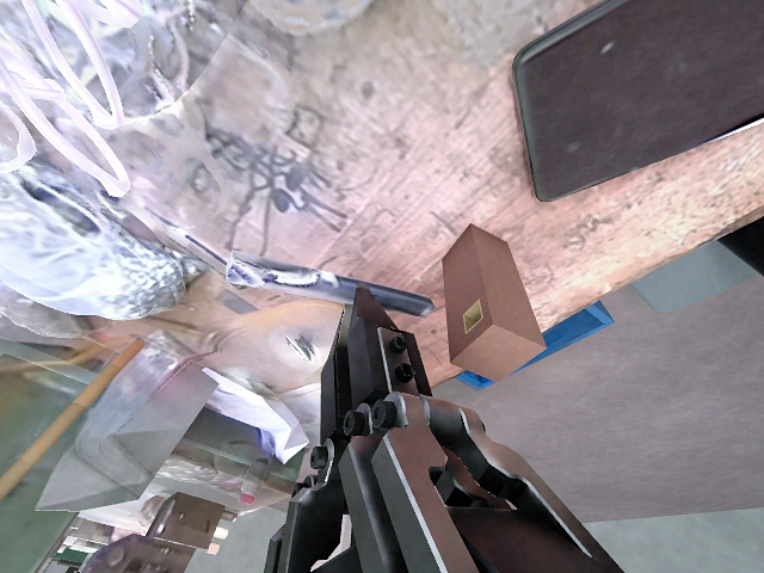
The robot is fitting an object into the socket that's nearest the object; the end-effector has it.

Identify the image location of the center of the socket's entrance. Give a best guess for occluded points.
(472, 316)
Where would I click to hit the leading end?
(427, 306)
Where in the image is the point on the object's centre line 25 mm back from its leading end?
(389, 299)
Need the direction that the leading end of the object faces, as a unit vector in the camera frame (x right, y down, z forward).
[0.79, 0.18, 0.58]
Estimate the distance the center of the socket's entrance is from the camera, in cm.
15.6 cm
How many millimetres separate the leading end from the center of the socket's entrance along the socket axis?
16.2 mm
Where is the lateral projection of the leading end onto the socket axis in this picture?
(443, 303)
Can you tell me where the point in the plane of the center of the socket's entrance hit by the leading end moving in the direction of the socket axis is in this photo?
(454, 318)
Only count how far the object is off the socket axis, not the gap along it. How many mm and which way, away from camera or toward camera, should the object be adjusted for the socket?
16.1 mm toward the camera.
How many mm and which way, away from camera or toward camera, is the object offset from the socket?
16.1 mm away from the camera.
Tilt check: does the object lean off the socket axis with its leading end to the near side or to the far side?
Far side
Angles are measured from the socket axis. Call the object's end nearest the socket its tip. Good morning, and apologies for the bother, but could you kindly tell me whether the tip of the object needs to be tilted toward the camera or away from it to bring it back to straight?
Toward
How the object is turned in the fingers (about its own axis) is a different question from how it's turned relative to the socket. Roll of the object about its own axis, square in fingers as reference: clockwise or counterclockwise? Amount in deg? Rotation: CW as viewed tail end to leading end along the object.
Unclear from this view: probably between 21° clockwise and 11° counterclockwise. A closer look or another angle would help.
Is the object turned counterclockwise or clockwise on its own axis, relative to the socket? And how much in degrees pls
Unclear from this view: probably between 13° clockwise and 20° counterclockwise. A closer look or another angle would help.
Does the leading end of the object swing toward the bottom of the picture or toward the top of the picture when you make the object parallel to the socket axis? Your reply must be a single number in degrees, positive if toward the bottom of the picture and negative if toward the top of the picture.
8
